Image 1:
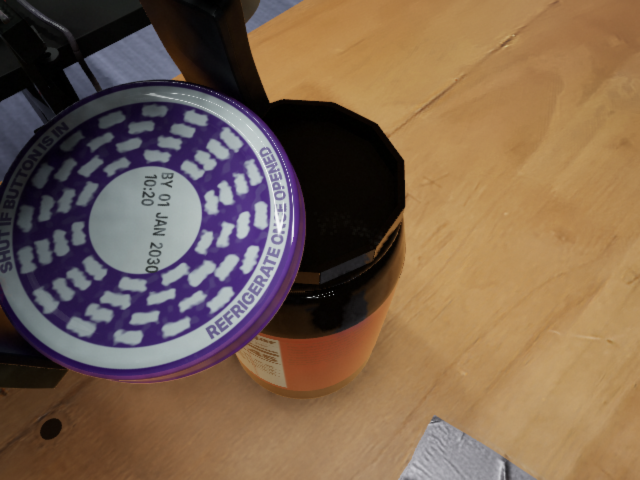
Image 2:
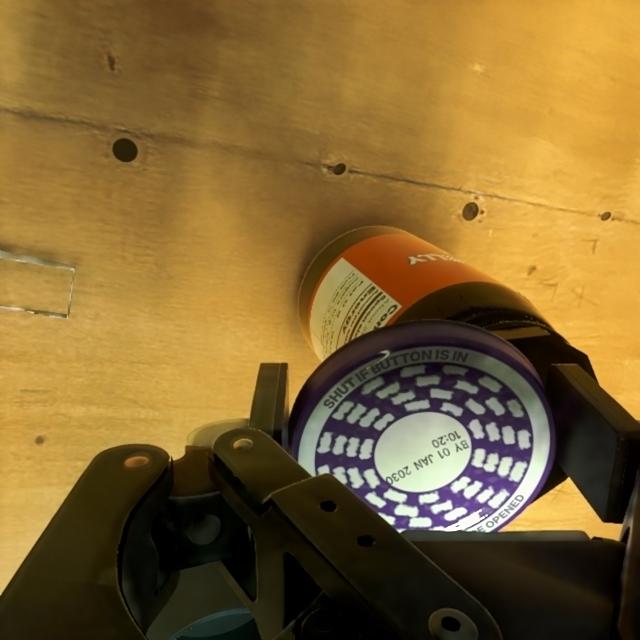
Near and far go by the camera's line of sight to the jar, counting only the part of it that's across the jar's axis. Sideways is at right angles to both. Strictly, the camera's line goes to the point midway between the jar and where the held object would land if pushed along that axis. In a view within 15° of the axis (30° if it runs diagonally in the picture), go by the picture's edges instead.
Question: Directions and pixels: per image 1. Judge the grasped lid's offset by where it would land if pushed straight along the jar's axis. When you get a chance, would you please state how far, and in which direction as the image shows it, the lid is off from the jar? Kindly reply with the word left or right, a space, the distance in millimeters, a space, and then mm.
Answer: left 36.8 mm

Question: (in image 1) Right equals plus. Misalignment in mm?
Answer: -36.8 mm

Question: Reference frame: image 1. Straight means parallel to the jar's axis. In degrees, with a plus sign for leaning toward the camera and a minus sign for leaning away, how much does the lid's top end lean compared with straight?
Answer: +13°

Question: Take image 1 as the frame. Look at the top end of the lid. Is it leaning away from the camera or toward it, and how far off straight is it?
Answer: Toward the camera, 13 degrees

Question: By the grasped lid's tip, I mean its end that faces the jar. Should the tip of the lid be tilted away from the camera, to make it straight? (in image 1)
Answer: No

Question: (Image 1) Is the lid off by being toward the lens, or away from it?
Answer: Toward the lens, 16.0 mm.

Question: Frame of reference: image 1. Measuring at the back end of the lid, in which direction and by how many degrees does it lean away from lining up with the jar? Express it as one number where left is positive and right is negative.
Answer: +7°

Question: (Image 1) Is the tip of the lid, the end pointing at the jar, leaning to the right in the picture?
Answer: Yes

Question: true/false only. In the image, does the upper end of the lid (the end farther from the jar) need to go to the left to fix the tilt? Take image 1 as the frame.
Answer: false
